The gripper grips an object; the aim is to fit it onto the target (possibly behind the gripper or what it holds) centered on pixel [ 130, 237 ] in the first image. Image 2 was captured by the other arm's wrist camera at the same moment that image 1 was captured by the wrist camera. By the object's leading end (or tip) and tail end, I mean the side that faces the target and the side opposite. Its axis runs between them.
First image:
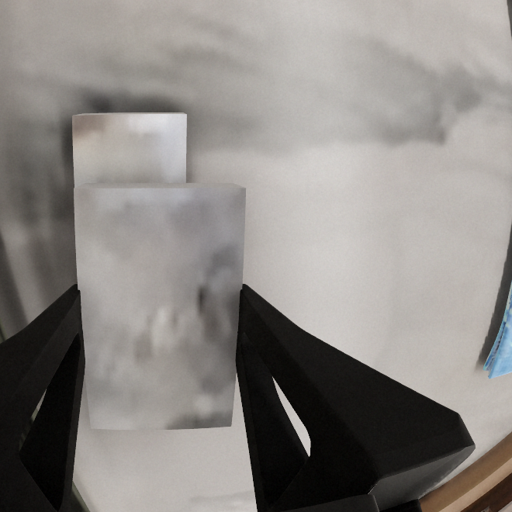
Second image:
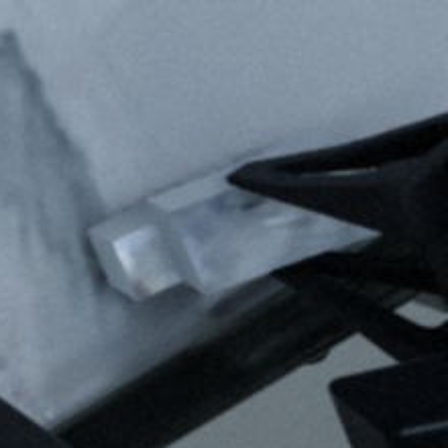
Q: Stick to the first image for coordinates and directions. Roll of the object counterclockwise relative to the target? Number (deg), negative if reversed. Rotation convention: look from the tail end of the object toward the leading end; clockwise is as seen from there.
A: 0
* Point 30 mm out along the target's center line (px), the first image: (123, 277)
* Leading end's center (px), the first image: (159, 303)
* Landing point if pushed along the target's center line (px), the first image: (159, 291)
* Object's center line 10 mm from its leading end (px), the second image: (265, 214)
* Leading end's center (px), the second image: (247, 207)
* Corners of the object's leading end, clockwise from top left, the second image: (145, 200), (320, 130), (353, 215), (179, 278)
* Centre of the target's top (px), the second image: (199, 237)

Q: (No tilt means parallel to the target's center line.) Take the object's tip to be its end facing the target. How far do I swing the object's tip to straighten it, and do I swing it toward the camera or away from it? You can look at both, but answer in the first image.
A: 7°, toward the camera

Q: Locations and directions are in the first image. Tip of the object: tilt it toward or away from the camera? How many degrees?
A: Toward, 7°

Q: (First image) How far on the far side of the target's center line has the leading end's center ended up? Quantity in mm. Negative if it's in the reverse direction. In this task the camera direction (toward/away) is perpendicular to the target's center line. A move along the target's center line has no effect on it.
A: 19.1
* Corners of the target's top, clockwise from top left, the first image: (70, 114), (188, 113), (184, 338), (85, 337)
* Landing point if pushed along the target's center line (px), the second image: (231, 203)

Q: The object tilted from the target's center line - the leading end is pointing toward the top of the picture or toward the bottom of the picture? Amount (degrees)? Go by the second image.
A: Up, 5 degrees
